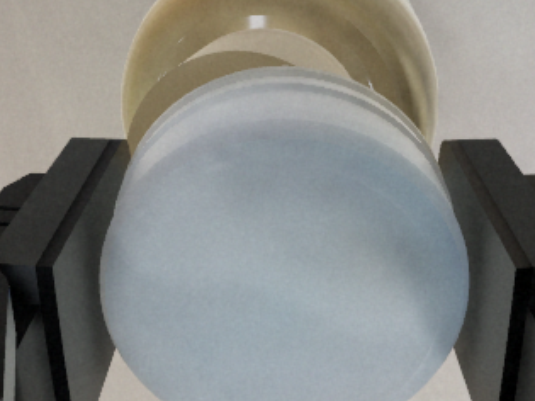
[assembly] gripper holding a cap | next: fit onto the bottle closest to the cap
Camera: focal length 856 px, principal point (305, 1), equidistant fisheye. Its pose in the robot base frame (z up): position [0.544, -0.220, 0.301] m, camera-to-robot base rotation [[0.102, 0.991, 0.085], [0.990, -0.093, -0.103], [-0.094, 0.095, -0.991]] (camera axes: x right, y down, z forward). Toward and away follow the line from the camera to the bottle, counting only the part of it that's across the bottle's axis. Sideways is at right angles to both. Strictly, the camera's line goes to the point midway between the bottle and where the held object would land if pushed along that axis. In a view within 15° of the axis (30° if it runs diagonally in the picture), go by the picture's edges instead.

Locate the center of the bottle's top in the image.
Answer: (240, 168)

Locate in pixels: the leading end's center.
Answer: (283, 223)

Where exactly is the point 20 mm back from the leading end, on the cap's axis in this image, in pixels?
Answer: (284, 305)

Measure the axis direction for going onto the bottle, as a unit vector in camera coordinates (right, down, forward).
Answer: [0.09, -0.09, 0.99]

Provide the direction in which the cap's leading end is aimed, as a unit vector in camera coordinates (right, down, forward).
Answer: [-0.03, -0.19, 0.98]

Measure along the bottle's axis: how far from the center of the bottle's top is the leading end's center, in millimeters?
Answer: 18.5 mm

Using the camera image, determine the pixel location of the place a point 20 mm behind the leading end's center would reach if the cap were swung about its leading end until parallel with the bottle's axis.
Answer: (260, 289)

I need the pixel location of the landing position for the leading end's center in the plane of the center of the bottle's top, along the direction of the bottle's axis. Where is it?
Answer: (298, 179)

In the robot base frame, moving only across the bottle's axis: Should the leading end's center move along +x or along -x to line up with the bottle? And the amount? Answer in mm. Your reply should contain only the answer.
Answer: -x, 2.2 mm

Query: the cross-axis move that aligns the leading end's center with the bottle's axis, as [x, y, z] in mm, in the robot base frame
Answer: [-2.2, -8.4, 0.0]

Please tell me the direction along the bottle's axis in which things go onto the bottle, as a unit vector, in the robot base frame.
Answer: [0.00, 0.00, -1.00]

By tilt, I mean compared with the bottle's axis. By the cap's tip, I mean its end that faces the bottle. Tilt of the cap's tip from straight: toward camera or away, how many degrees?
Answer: Toward, 2°

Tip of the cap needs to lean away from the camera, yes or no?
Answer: Yes

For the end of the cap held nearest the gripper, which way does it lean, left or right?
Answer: right

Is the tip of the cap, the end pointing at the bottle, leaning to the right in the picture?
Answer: No

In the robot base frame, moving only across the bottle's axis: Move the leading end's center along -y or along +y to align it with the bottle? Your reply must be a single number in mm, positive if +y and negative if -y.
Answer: -8.4
